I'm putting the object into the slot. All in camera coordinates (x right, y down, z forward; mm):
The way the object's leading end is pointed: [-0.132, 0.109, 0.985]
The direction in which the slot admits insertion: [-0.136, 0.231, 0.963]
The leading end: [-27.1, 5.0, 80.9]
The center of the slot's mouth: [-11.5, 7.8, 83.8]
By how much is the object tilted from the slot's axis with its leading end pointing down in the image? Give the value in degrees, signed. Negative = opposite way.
-7
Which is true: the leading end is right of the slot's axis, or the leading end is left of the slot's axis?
left
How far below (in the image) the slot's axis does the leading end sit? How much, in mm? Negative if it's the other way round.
-2.0
